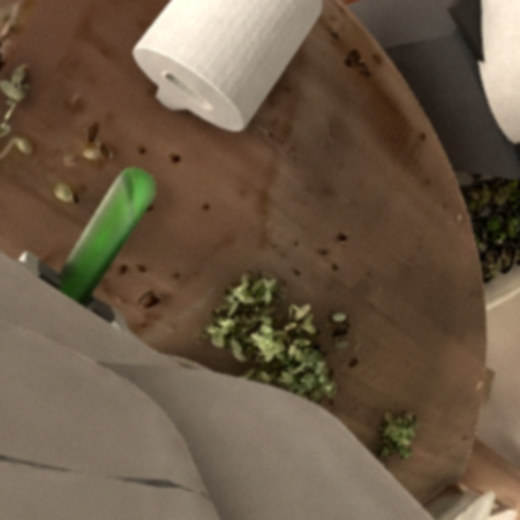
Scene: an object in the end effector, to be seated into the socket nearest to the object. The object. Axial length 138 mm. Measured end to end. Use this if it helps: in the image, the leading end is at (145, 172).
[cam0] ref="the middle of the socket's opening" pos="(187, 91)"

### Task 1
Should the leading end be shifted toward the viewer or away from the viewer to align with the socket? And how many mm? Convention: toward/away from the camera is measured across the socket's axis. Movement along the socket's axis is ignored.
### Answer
Can't tell exactly from this view: probably between 10.0 mm toward and 1.0 mm away. I'd look again from closer, or from another side.
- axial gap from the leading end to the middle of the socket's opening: 33.9 mm
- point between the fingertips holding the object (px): (61, 296)
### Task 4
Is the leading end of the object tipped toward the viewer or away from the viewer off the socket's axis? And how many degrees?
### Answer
away, 9°
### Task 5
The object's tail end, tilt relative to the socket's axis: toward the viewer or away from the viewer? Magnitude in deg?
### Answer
toward, 9°
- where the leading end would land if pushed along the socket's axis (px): (197, 99)
